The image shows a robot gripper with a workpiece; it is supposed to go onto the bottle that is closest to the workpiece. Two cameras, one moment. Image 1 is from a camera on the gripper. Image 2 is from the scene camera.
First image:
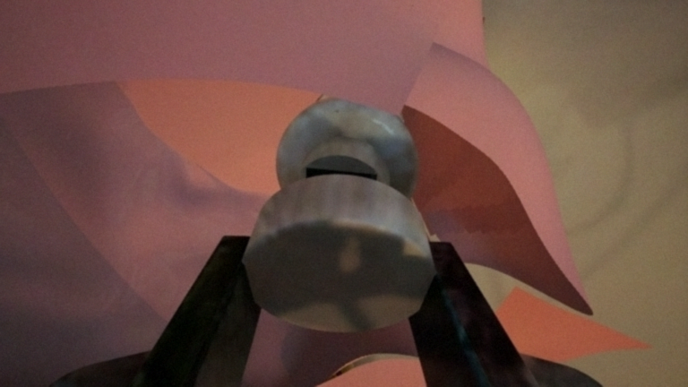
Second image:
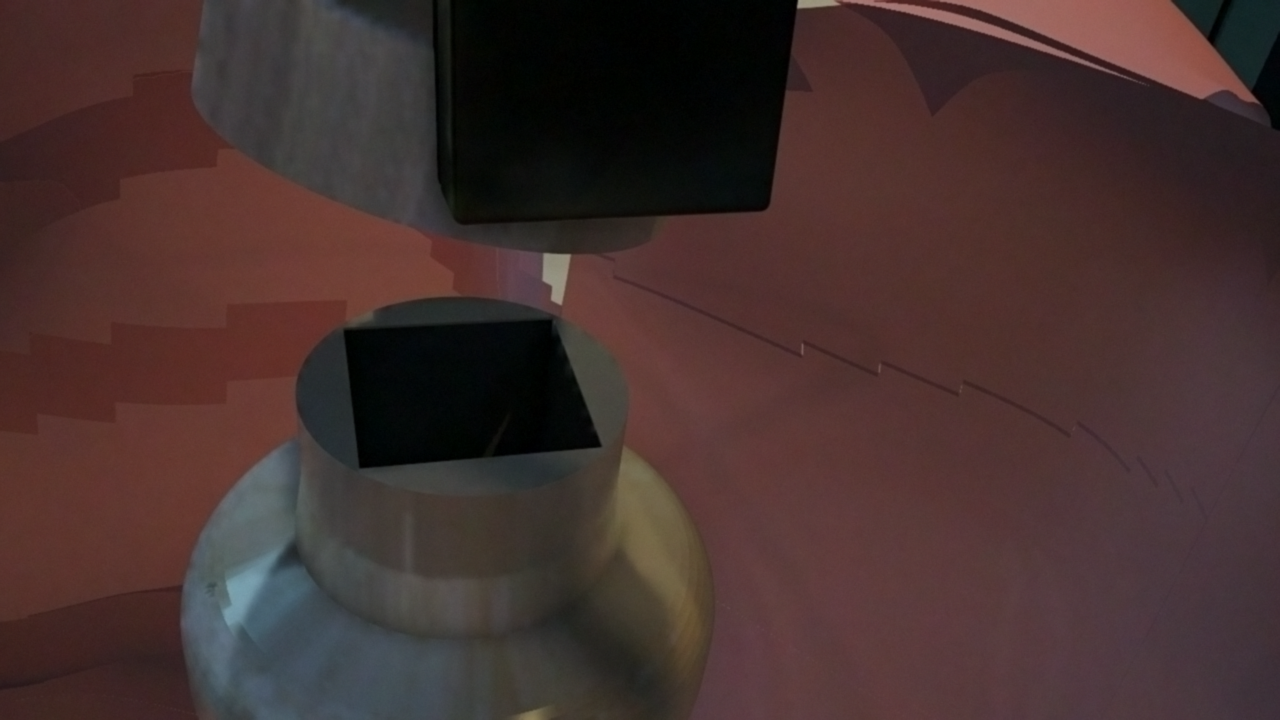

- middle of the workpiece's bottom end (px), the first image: (340, 241)
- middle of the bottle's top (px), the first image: (339, 202)
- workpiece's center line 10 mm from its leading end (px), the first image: (338, 278)
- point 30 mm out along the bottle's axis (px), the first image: (326, 267)
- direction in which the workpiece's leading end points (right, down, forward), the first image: [0.03, -0.64, 0.77]
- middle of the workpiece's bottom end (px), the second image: (444, 142)
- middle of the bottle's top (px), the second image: (466, 382)
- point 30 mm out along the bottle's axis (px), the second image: (477, 71)
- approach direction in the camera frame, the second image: [-0.12, 0.82, 0.56]
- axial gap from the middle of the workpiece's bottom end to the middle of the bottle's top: 0.0231 m
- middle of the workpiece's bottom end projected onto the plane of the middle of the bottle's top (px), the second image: (439, 370)
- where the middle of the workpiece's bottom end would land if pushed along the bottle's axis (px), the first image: (347, 197)
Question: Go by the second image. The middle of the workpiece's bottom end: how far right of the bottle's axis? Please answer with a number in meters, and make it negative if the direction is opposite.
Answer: -0.0025
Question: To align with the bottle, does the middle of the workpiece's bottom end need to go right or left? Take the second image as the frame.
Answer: right
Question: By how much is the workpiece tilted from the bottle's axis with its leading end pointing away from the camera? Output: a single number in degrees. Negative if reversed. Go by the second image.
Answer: -6
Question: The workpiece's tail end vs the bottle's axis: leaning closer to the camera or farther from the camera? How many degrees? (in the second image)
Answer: 6° farther
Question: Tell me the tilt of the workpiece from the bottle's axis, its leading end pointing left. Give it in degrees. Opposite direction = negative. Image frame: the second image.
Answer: 13
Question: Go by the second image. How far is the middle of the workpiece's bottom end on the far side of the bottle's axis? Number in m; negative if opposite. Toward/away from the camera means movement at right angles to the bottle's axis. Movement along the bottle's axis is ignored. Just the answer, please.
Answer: 0.0019
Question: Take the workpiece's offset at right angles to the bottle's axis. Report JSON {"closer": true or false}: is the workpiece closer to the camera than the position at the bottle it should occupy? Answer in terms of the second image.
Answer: {"closer": false}
